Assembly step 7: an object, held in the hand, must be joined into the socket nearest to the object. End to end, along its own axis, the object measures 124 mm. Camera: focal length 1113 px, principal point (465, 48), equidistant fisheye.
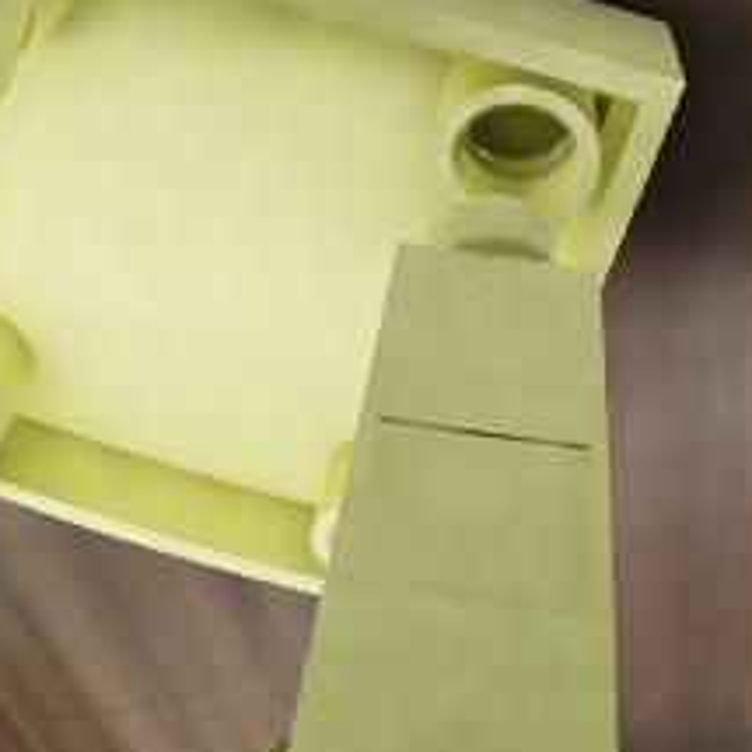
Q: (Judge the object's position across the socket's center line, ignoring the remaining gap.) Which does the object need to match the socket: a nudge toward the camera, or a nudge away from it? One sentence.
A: It needs a nudge toward the camera.

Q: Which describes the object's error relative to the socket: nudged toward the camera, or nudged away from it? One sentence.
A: It's nudged away from the camera.

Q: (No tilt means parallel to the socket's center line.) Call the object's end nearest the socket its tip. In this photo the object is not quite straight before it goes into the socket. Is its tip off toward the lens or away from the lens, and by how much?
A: Toward the lens, 2°

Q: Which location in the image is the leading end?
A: (493, 240)

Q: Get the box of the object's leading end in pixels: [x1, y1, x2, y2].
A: [433, 190, 553, 288]

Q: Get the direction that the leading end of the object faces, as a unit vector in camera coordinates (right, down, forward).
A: [0.07, -0.41, 0.91]

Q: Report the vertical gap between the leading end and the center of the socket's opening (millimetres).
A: 23.2 mm

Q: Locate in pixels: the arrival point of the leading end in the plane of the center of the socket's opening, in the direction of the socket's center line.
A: (497, 175)

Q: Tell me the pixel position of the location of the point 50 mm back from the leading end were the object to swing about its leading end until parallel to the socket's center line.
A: (481, 437)
